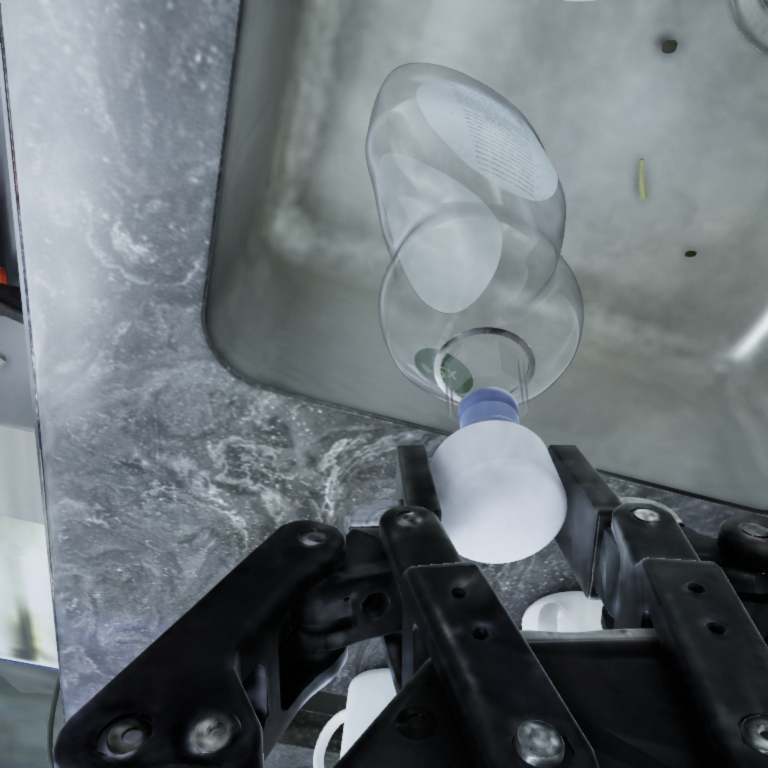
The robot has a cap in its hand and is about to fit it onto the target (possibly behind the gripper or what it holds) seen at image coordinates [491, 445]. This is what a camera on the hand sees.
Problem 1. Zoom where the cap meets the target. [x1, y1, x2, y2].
[340, 380, 580, 620]
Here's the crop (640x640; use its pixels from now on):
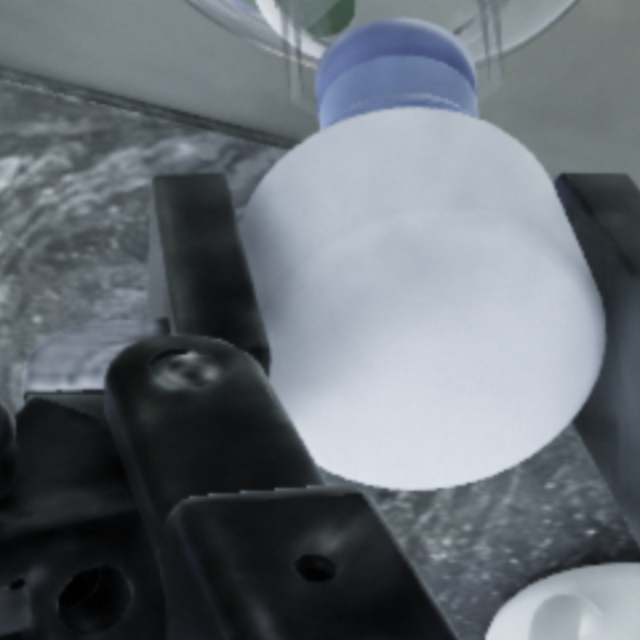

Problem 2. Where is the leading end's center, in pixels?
(397, 246)

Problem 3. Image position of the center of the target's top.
(404, 175)

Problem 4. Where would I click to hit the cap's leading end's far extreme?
(414, 372)

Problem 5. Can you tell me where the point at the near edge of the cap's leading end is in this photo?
(380, 108)

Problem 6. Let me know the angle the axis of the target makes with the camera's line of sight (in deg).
47°

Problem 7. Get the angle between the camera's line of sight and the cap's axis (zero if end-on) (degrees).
37°

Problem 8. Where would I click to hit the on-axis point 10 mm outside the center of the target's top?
(411, 248)

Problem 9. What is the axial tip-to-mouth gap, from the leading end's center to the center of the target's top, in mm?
12.9 mm

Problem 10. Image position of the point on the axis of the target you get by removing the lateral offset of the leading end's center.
(413, 271)

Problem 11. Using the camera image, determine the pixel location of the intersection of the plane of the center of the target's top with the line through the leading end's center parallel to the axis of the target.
(389, 151)

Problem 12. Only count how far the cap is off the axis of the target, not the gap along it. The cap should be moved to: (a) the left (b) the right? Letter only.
b

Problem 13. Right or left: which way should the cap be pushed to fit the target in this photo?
It should be pushed to the right.

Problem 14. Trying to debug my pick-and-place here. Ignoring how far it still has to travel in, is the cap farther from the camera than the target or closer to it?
Closer

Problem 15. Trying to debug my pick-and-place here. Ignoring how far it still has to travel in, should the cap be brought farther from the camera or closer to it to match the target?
Farther

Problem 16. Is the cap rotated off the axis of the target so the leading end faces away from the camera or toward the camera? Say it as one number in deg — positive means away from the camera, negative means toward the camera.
+13

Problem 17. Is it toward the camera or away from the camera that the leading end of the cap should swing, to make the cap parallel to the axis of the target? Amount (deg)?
toward, 13°
